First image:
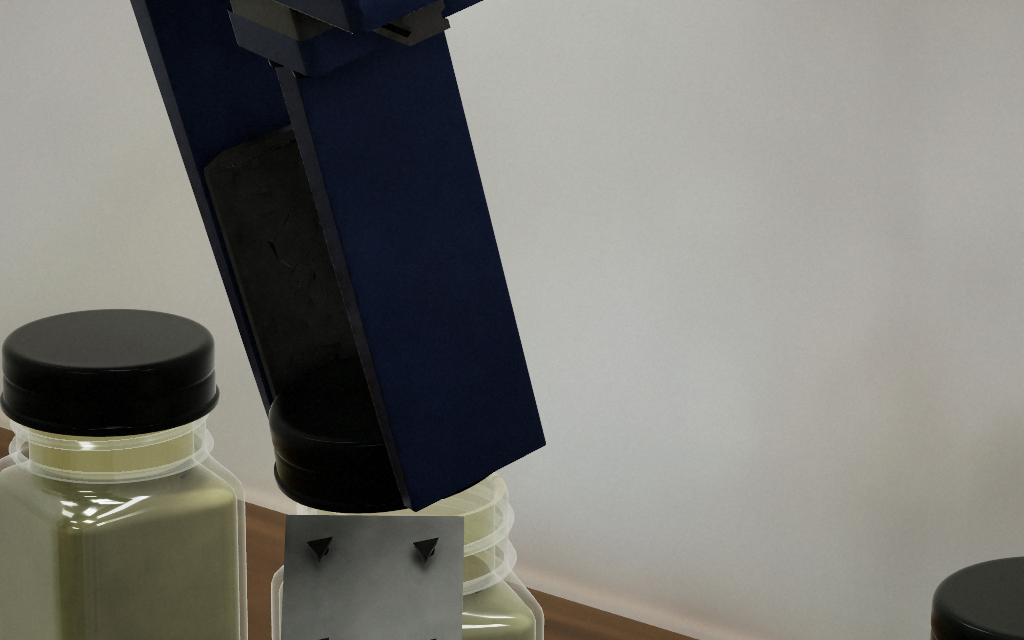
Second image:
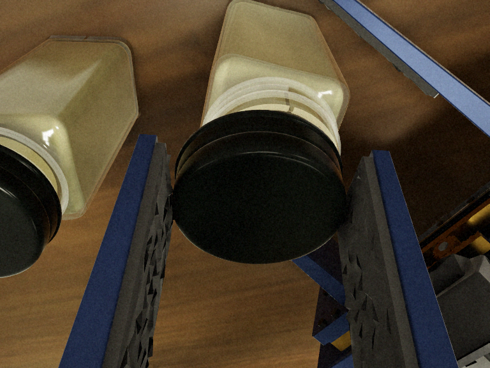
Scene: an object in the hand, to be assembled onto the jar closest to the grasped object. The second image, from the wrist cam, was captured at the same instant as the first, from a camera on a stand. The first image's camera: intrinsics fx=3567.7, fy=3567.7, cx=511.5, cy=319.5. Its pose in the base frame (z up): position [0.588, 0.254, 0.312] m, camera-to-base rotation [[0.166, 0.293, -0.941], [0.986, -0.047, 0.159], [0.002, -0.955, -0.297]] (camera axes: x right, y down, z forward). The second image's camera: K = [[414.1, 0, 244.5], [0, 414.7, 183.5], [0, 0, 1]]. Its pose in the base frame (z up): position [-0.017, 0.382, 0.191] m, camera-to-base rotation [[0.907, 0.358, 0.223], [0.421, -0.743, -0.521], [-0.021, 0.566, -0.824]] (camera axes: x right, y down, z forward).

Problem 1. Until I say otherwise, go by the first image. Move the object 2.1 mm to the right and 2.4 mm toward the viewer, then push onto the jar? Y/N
No. Tilt the object's tail end 8° to the right and 6° away from the viewer, pivoting on its leading end. Then make that move, and guide it straight on.
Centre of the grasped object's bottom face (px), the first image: (392, 459)
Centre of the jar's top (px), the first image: (405, 487)
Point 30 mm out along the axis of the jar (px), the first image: (404, 322)
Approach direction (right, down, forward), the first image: [0.00, 0.95, 0.30]
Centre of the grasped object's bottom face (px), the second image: (258, 178)
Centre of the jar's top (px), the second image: (270, 167)
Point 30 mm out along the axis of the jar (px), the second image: (274, 248)
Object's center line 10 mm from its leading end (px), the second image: (258, 207)
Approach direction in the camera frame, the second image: [0.02, -0.57, 0.82]
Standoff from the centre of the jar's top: 4.3 mm
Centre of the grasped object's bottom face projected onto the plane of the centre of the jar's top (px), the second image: (258, 168)
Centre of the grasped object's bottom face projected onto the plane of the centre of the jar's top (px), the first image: (392, 483)

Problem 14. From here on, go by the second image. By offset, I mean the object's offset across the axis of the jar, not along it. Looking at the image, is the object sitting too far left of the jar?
Yes

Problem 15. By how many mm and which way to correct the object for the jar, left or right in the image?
3.2 mm right

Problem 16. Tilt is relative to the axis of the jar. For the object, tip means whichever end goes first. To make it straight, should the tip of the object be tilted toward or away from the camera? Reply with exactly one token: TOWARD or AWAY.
AWAY

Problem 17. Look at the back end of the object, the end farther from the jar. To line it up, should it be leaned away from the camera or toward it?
Toward it
